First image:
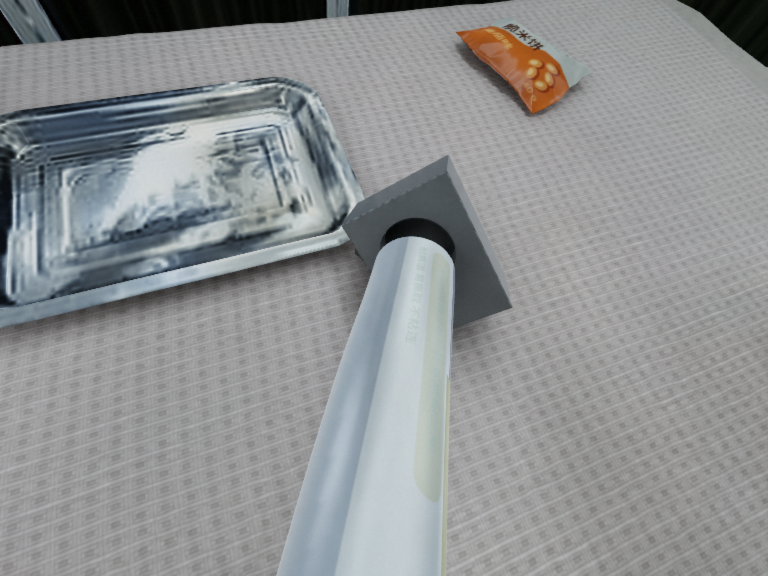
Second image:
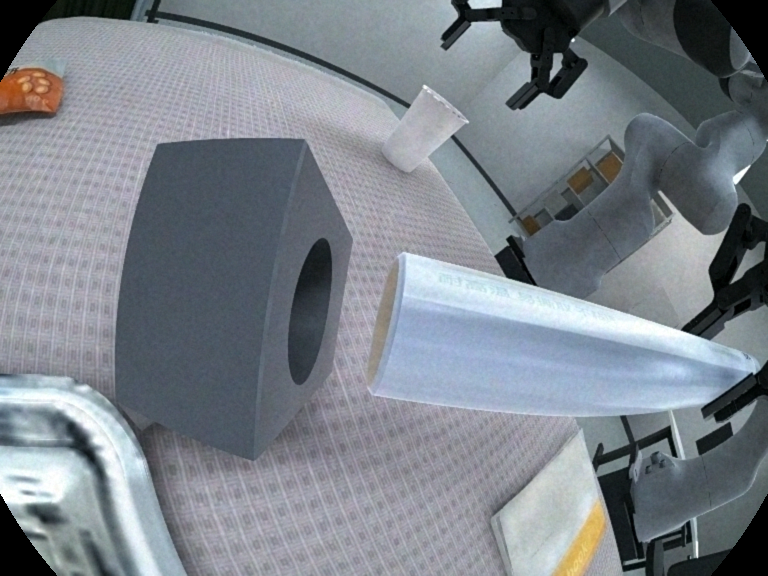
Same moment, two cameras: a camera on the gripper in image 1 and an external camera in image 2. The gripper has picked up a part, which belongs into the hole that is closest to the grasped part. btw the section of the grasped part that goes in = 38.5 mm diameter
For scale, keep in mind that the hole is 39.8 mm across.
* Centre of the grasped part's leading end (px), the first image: [414, 269]
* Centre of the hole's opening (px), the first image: [417, 254]
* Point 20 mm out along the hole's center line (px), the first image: [413, 271]
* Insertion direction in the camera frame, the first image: [0.16, -0.49, 0.86]
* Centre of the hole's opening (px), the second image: [313, 311]
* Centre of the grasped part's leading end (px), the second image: [380, 321]
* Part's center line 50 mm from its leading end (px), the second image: [538, 350]
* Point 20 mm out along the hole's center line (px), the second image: [387, 324]
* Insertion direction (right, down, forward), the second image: [-0.99, -0.16, 0.02]
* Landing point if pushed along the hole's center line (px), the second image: [314, 310]
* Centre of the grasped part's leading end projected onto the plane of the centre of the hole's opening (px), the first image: [417, 254]
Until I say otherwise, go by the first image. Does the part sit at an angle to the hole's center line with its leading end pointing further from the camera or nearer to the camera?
Nearer
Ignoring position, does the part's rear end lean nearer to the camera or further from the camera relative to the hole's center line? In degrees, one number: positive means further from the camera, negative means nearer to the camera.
6.8
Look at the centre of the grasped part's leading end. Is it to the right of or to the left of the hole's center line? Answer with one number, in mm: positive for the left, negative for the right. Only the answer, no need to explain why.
0
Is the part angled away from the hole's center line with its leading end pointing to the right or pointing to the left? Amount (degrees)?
Left, 1.8°
